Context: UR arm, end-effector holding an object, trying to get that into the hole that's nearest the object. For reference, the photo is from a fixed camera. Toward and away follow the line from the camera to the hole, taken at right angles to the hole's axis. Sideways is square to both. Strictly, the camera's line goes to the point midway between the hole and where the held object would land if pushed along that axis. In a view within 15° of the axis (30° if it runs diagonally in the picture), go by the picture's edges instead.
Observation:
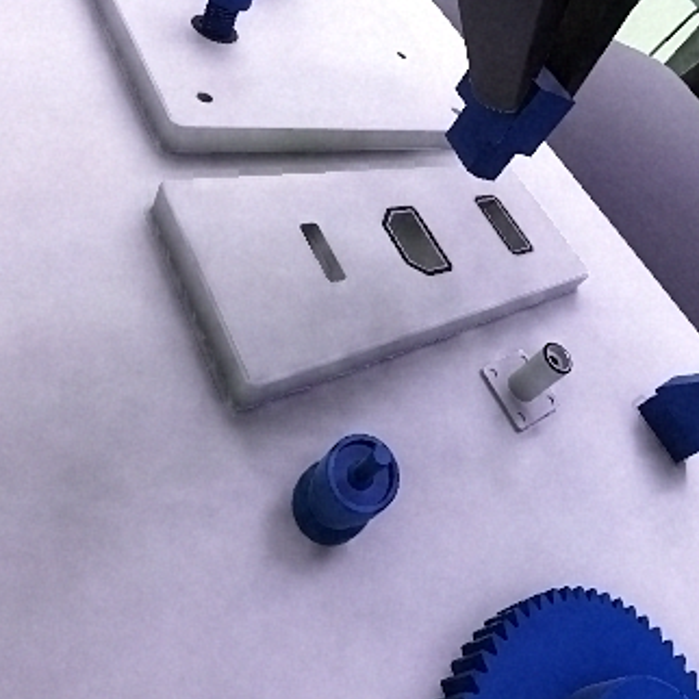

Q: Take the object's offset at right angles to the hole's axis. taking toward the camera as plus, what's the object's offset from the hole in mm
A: -4.7 mm
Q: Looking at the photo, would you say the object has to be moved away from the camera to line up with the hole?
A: No
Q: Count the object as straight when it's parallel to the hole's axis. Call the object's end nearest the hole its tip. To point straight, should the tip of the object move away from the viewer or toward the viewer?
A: away
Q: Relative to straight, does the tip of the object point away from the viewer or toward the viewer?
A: toward
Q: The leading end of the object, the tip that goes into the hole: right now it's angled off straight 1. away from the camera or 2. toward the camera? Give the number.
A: 2
